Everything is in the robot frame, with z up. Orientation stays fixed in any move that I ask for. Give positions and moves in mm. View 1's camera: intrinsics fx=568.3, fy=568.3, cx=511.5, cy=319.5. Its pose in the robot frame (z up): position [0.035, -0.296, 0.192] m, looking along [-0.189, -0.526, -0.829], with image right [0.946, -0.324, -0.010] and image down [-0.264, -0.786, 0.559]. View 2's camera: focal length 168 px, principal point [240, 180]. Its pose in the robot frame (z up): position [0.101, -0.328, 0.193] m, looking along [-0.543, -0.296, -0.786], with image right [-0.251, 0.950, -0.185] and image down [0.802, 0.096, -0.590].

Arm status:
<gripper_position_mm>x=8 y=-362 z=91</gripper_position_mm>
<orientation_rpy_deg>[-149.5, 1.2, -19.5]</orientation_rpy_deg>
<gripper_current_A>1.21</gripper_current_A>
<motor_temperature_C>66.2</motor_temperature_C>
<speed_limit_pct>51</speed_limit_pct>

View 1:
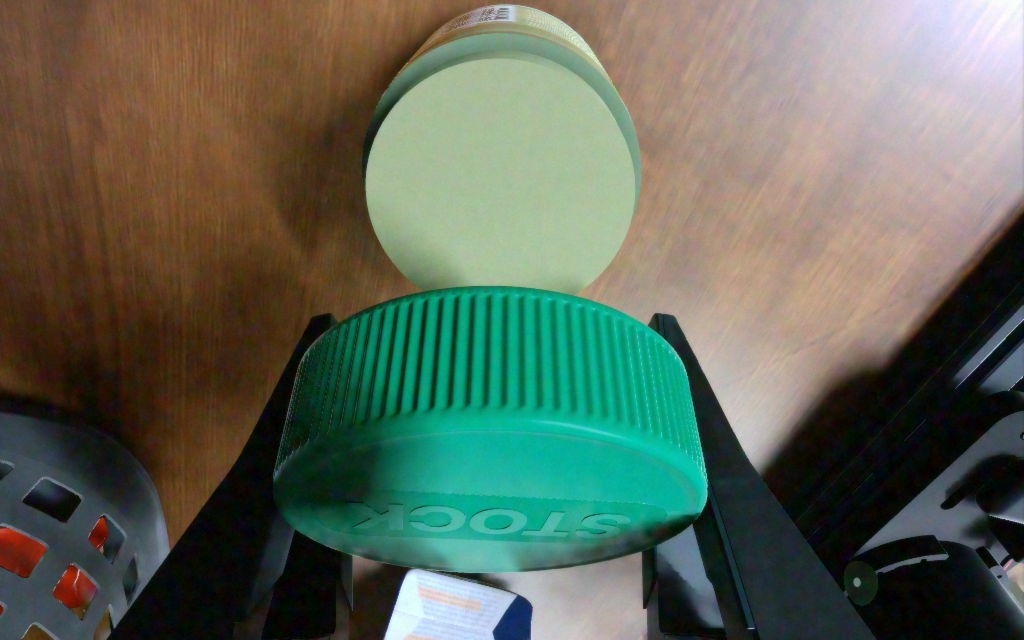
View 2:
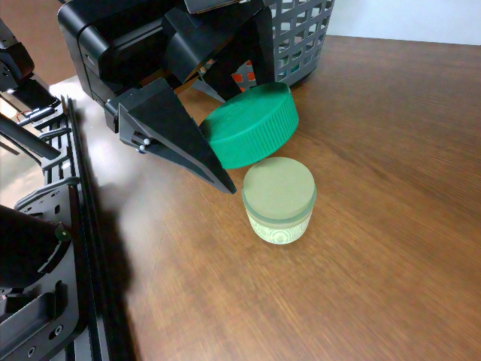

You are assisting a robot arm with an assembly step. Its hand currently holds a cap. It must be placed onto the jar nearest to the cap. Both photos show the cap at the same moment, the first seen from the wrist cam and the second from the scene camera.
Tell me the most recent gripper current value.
1.21 A
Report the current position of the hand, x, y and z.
x=8 y=-362 z=91
